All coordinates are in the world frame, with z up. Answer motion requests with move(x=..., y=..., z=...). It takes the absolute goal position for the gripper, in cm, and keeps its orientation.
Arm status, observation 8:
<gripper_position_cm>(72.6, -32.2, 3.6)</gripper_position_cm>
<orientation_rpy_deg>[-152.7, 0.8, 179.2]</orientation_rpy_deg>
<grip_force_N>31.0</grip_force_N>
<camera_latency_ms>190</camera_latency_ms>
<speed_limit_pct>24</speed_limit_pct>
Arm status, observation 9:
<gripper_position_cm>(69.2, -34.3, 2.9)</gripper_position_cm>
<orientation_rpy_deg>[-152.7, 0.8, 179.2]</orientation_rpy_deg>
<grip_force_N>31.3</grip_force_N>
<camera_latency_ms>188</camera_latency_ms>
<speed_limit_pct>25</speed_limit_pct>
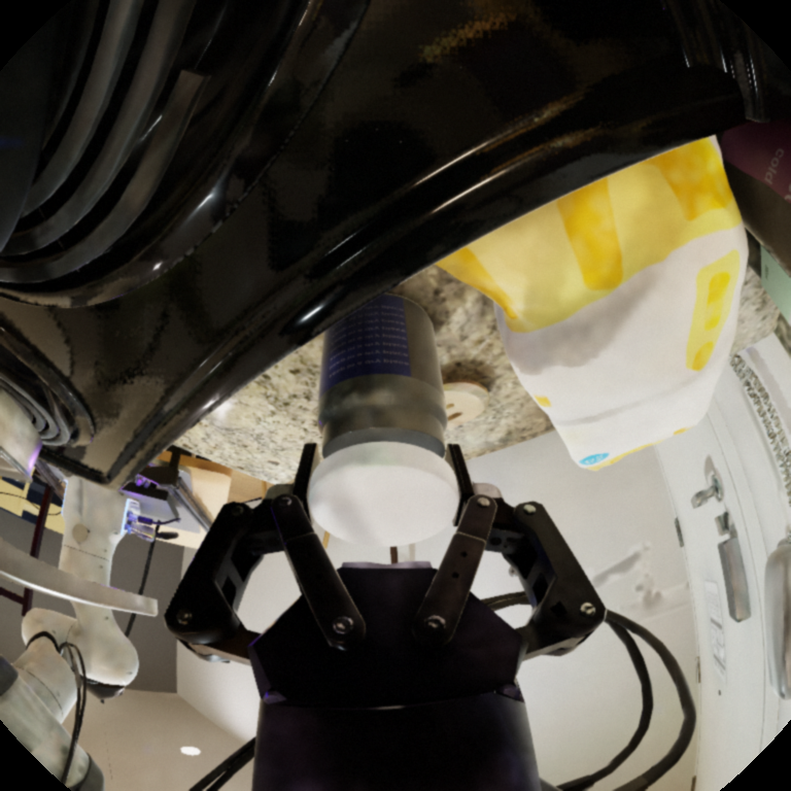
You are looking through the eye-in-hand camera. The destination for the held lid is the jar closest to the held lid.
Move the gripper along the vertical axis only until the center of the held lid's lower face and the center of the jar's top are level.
move(x=69.2, y=-34.3, z=1.2)

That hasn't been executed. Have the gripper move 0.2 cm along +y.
move(x=69.2, y=-34.1, z=2.9)

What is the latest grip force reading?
31.3 N
